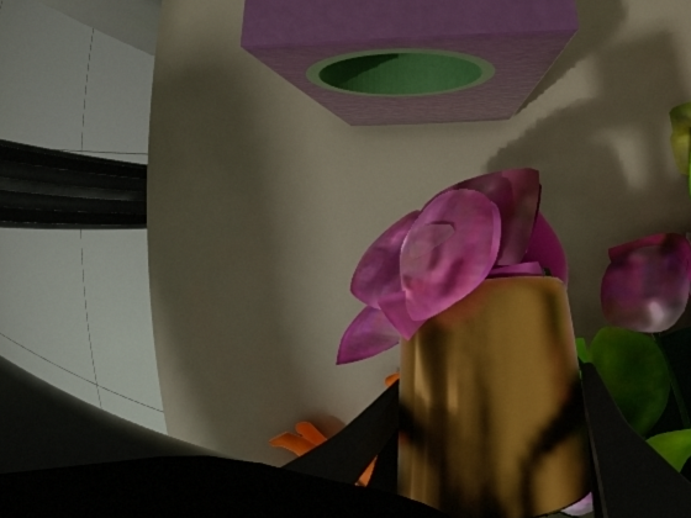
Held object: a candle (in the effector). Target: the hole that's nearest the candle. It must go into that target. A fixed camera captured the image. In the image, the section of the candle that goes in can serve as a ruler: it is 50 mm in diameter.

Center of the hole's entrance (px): [400, 77]
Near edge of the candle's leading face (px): [488, 277]
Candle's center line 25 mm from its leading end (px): [489, 373]
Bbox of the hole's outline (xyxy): [318, 53, 482, 94]
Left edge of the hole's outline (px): [321, 80]
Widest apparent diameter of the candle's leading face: 162 px
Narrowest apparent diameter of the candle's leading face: 21 px
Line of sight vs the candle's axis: 82°
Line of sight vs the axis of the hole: 76°
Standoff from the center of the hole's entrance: 65.4 mm
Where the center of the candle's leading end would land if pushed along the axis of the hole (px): [474, 70]
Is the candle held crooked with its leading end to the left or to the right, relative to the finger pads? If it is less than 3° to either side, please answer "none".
none
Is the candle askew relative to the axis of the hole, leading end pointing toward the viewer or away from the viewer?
Away
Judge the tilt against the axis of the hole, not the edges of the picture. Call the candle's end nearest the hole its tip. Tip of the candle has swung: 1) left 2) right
1
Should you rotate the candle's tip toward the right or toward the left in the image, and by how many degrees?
Toward the right, 2°
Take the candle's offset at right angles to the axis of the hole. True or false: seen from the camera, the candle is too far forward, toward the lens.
True
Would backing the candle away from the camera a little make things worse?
No
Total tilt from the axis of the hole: 20°
